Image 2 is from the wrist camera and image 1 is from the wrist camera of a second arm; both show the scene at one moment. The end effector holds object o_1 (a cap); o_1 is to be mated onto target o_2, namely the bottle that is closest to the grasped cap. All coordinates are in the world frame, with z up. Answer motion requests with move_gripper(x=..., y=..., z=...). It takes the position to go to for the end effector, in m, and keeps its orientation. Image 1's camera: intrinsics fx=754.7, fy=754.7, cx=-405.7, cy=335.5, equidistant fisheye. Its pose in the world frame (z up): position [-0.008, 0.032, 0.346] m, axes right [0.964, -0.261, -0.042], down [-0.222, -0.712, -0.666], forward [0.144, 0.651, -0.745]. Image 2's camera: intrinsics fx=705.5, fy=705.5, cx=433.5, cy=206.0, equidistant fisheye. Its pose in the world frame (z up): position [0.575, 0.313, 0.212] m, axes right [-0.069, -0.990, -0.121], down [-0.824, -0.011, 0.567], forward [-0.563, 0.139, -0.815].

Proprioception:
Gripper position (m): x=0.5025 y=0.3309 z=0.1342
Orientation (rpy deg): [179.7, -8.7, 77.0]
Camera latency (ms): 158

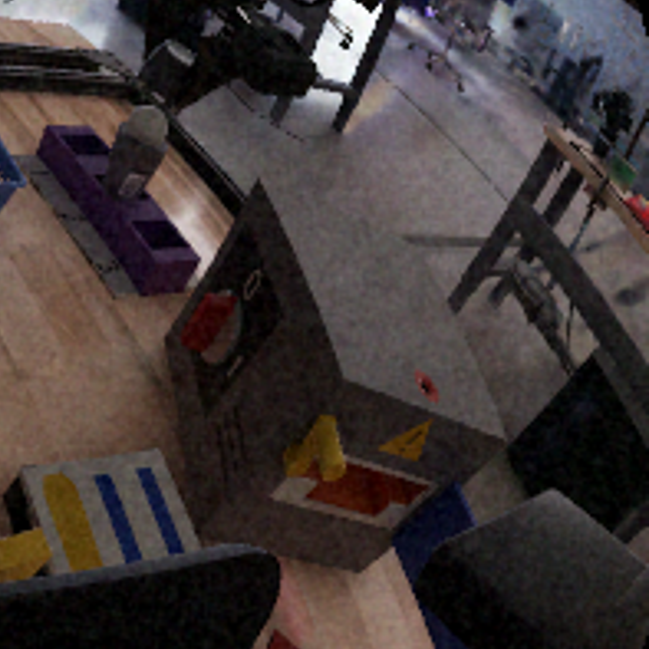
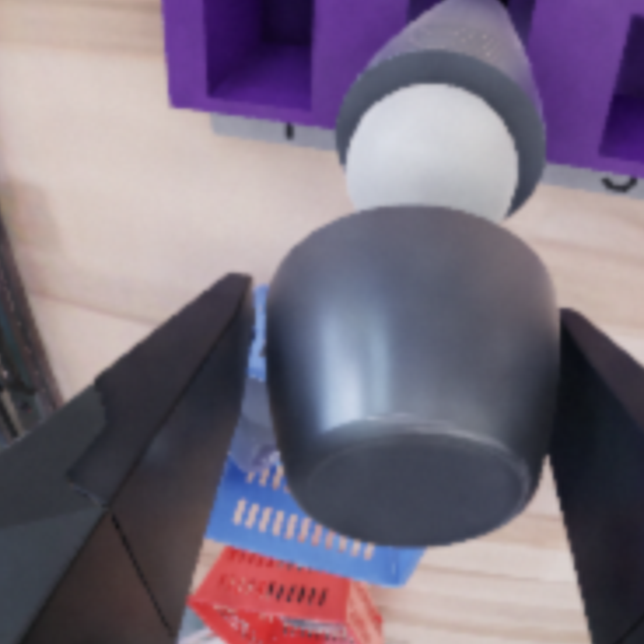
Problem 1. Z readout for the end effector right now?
0.1342
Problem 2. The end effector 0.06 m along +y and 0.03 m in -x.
move_gripper(x=0.4725, y=0.3909, z=0.1342)
